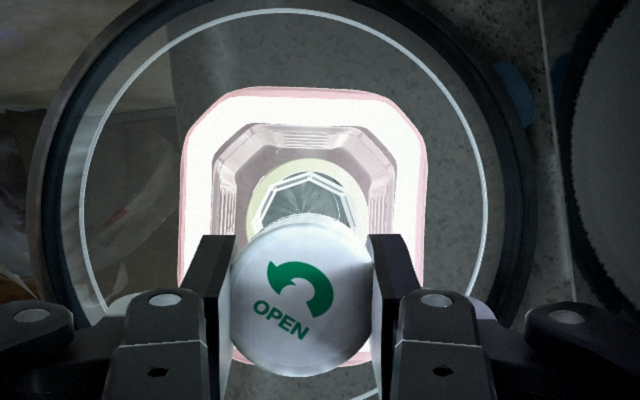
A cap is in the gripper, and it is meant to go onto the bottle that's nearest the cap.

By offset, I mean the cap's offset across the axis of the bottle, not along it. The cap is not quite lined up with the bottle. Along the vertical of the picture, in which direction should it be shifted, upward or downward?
Upward
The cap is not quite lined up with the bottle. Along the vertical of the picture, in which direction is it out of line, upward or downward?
Downward
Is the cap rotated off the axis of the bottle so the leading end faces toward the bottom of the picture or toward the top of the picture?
Up
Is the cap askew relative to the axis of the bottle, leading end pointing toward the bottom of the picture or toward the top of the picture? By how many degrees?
2° up
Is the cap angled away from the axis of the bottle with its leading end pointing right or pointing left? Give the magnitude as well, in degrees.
1° right
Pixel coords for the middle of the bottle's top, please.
(306, 226)
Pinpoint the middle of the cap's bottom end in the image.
(304, 284)
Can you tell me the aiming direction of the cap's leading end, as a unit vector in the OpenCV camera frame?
[-0.02, -0.03, 1.00]
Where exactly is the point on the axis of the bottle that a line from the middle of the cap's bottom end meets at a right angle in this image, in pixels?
(306, 227)
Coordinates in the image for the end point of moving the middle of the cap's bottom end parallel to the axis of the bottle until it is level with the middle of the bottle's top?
(304, 282)
